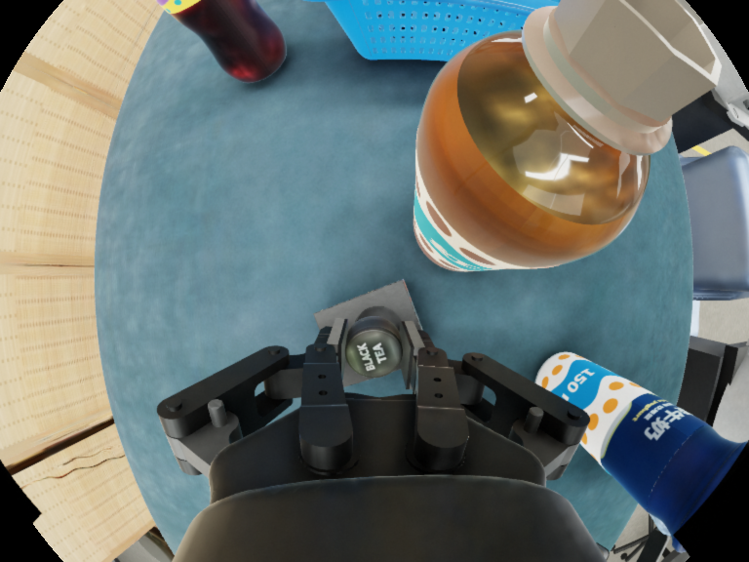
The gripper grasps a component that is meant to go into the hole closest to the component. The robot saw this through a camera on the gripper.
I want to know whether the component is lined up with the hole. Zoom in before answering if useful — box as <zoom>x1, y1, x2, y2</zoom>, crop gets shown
<zoom>330, 300, 430, 400</zoom>
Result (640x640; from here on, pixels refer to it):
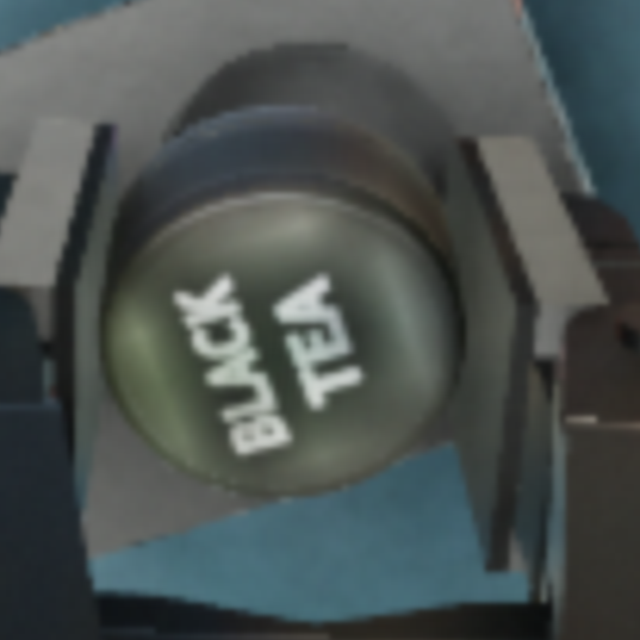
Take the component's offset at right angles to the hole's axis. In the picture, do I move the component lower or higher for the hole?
Move it higher in the picture.
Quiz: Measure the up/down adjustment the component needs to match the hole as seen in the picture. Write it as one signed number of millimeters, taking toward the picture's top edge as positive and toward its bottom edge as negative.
+2 mm
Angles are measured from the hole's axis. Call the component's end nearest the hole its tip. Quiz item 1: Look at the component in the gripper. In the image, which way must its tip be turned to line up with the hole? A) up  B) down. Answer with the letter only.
B
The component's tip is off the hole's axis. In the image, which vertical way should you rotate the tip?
Down
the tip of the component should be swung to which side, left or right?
right
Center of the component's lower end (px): (280, 265)
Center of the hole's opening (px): (309, 203)
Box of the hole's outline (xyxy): [150, 42, 472, 359]
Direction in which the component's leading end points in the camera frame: [-0.01, -0.23, 0.97]
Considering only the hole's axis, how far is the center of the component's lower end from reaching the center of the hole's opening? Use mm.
Can't tell exactly from nearly end-on: roughly 12 to 31 mm. A look from the side would settle it.
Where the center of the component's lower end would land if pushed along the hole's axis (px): (304, 221)
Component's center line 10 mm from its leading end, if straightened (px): (265, 292)
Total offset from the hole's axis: 2 mm
